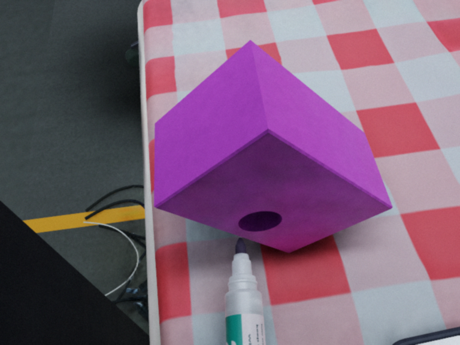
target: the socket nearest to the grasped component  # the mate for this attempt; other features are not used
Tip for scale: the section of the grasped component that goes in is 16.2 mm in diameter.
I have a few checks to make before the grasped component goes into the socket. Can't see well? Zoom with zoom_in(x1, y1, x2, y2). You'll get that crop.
zoom_in(180, 155, 370, 345)
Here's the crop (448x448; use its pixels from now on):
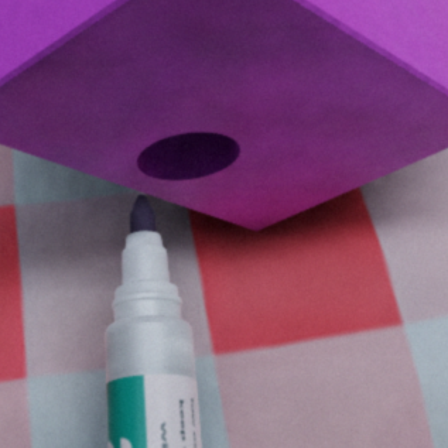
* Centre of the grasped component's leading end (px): (141, 195)
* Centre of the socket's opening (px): (188, 157)
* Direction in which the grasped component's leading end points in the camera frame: [-0.03, -0.85, 0.52]

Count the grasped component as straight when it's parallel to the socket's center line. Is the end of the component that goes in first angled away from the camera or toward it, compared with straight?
toward

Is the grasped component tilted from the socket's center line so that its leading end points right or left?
Right

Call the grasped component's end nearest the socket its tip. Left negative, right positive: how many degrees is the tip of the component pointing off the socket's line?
4°
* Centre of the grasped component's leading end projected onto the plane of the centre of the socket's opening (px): (139, 181)
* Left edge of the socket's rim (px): (136, 164)
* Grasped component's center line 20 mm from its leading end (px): (146, 294)
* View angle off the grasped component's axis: 68°
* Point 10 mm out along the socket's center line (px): (195, 204)
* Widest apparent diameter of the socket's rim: 104 px
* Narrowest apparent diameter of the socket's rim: 46 px
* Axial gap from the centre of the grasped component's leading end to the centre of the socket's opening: 3.1 mm

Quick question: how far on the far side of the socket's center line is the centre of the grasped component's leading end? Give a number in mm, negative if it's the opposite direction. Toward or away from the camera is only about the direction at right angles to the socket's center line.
+7.8
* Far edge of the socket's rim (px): (190, 179)
